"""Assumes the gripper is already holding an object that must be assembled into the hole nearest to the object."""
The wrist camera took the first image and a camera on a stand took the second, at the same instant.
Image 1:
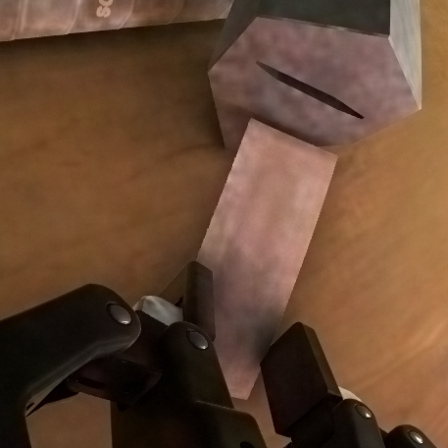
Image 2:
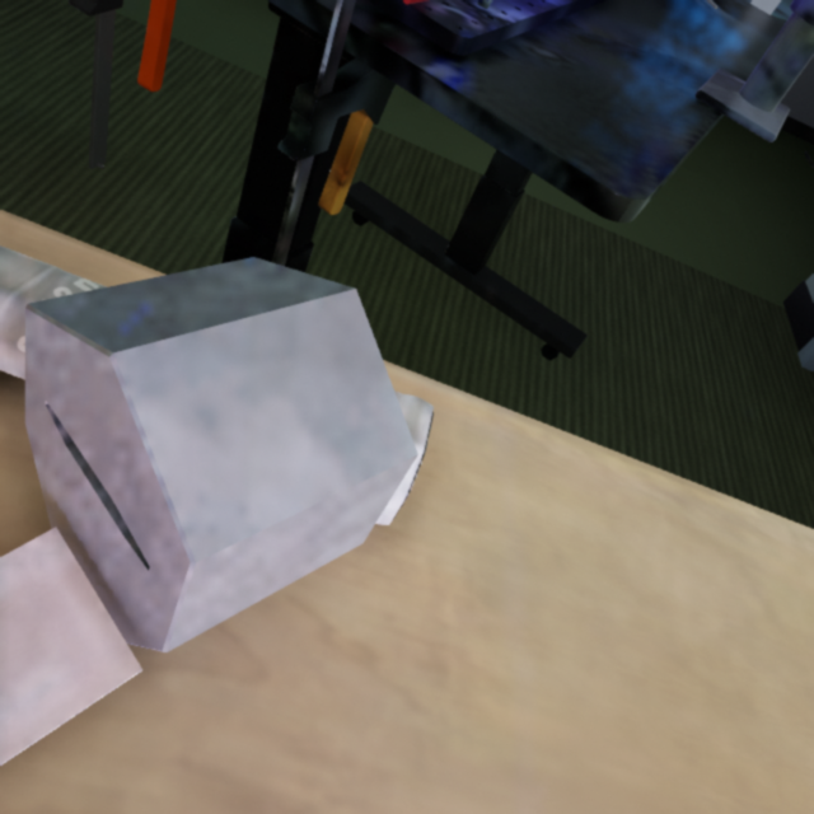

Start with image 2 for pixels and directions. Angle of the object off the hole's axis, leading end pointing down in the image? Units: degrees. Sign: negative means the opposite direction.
-7

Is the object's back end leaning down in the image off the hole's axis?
Yes

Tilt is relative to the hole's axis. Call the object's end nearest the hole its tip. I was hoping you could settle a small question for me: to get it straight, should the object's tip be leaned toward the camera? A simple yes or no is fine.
No

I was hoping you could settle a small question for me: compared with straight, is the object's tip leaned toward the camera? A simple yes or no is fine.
Yes

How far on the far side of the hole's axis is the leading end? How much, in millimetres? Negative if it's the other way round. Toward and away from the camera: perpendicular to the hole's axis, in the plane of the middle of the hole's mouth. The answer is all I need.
+17.2

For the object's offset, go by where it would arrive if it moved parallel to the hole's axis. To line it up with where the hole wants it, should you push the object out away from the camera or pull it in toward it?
Pull in
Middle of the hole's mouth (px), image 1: x=312, y=92
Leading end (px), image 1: x=295, y=137
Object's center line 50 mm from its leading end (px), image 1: x=245, y=275
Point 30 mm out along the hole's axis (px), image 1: x=293, y=185
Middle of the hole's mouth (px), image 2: x=94, y=481
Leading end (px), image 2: x=98, y=595
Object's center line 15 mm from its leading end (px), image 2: x=21, y=642
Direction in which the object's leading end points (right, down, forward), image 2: [0.77, -0.47, 0.43]
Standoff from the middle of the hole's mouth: 2.5 mm
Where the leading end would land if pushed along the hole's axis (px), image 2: x=110, y=589
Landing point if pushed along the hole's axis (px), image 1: x=297, y=131
